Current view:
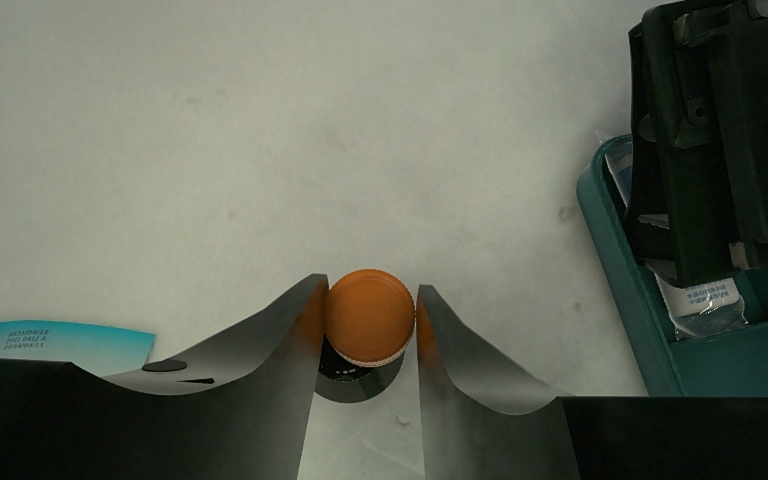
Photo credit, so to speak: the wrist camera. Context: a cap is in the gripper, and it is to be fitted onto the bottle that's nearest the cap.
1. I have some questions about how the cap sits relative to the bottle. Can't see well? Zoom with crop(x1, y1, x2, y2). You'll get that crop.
crop(270, 250, 470, 450)
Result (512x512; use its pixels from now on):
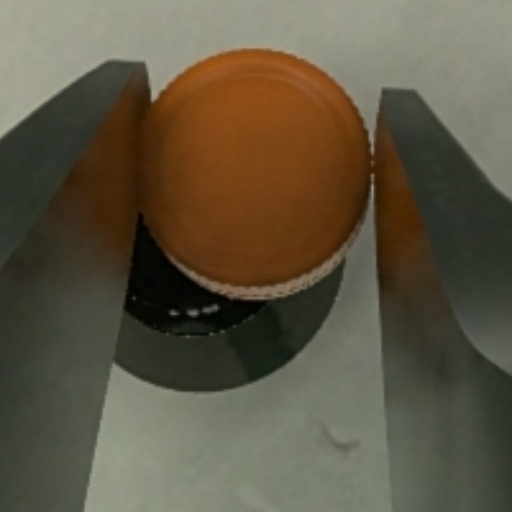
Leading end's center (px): [256, 182]
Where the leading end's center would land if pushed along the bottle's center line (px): [257, 185]
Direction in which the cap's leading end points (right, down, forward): [0.01, 0.30, 0.95]
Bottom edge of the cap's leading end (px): [255, 299]
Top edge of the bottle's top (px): [186, 125]
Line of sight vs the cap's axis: 8 degrees
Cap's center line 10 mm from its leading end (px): [254, 171]
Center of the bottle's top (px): [184, 216]
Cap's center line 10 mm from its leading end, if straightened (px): [254, 171]
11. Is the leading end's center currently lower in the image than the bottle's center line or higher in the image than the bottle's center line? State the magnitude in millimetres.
4 mm higher
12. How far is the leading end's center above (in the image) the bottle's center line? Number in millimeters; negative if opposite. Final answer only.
4
